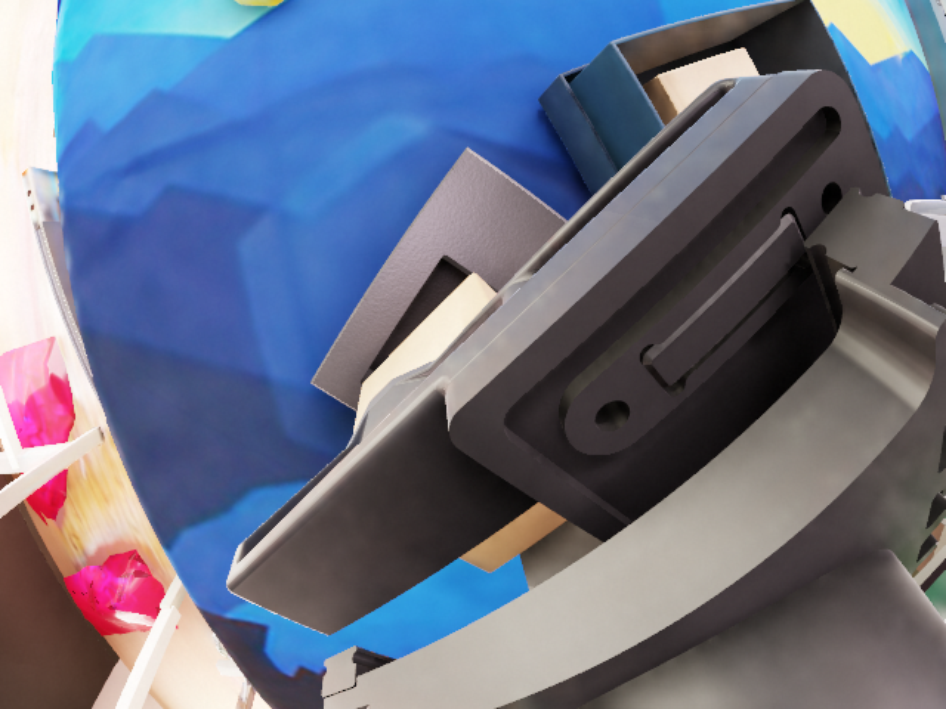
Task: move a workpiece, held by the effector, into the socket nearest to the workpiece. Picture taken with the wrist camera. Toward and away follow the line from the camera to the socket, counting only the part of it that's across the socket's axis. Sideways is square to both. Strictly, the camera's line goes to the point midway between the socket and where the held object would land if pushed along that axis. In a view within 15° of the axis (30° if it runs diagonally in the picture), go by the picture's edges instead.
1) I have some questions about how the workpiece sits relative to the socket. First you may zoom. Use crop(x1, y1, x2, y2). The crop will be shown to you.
crop(270, 110, 690, 530)
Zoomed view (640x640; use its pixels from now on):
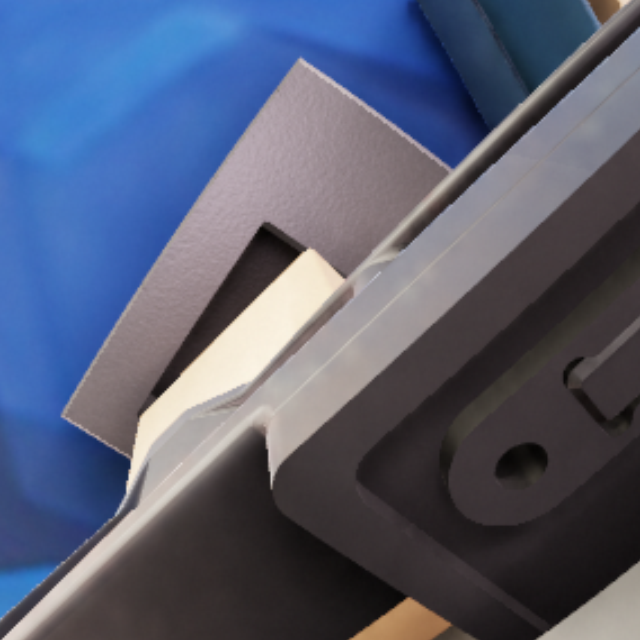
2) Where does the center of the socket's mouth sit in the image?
[294, 380]
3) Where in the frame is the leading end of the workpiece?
[305, 408]
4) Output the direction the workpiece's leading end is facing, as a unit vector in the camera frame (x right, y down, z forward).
[-0.12, -0.43, 0.89]
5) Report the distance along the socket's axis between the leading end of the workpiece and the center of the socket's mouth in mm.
Unclear from nearly end-on: roughly 10 to 29 mm. A side view would settle it.
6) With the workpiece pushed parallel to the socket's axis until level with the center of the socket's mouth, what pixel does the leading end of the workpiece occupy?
[298, 395]
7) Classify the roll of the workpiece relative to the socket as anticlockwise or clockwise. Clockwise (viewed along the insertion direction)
Clockwise
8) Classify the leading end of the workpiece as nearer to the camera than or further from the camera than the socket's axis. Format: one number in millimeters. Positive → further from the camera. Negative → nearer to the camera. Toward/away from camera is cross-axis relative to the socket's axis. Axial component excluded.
4
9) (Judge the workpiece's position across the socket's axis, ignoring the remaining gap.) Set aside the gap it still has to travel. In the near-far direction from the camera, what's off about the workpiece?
It's too far from the camera.
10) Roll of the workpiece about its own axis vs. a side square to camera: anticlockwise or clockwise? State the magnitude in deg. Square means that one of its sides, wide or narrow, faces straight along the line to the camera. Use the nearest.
Anticlockwise, 32.0°
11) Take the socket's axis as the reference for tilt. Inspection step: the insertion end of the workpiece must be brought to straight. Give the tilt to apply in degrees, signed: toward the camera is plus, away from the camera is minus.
-11.4°
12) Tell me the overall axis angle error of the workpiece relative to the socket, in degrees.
14.0°
